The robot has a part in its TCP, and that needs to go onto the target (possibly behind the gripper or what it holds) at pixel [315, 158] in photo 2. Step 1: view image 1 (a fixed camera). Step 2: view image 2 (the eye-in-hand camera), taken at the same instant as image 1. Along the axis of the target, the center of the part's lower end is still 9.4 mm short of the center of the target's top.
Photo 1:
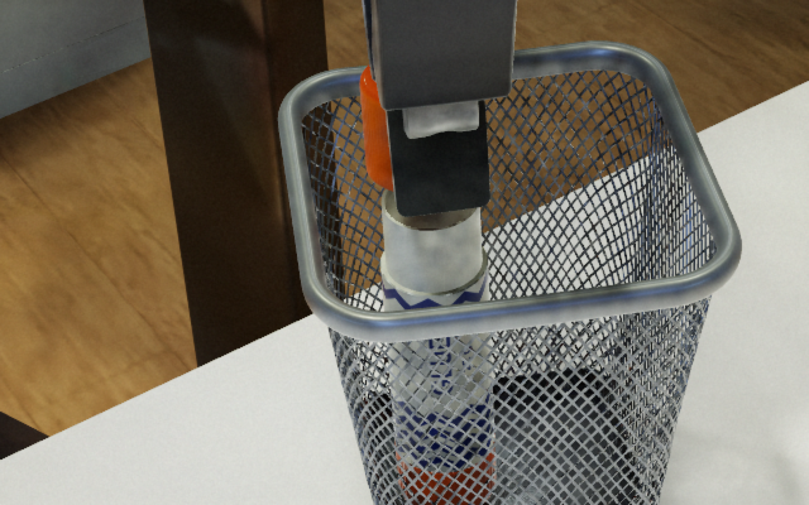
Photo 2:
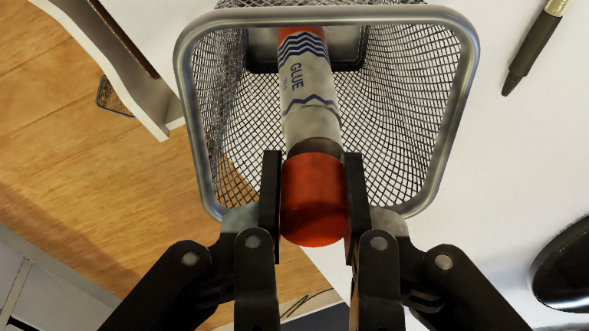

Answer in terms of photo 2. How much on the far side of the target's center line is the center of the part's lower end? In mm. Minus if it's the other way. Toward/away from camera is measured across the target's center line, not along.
+0.7

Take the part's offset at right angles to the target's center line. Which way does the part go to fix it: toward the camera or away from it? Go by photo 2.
Toward the camera, 0.7 mm.

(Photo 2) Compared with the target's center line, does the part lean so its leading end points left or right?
right
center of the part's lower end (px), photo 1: (423, 163)
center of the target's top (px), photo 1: (430, 199)
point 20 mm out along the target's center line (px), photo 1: (426, 131)
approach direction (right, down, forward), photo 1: [0.05, 0.77, 0.64]
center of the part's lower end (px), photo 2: (312, 177)
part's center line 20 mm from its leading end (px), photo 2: (313, 217)
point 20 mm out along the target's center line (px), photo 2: (320, 195)
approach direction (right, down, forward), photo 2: [-0.05, -0.70, 0.72]
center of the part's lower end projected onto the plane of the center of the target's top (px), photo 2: (310, 160)
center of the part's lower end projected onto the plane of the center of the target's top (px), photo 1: (425, 194)

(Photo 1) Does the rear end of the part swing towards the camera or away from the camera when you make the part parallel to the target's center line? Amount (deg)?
towards, 3 degrees

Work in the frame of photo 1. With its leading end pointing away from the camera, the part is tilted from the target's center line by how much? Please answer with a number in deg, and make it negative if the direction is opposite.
-3

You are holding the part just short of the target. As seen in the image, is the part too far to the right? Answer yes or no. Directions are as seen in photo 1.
No

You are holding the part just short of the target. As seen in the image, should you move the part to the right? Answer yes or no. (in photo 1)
Yes
